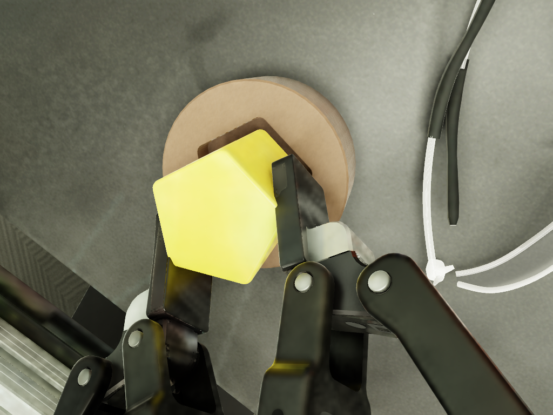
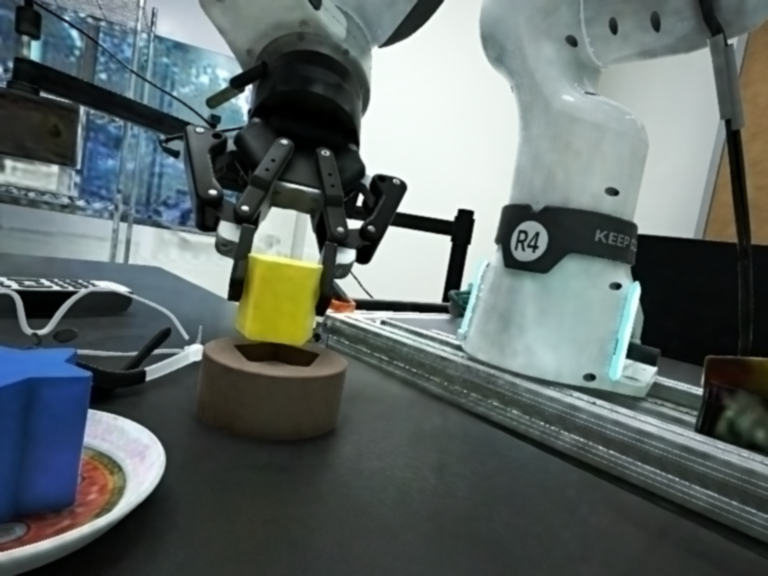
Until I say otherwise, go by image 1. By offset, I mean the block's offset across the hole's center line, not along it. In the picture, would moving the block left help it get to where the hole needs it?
Yes
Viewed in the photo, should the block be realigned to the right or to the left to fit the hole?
Left
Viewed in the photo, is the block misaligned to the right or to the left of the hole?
Right
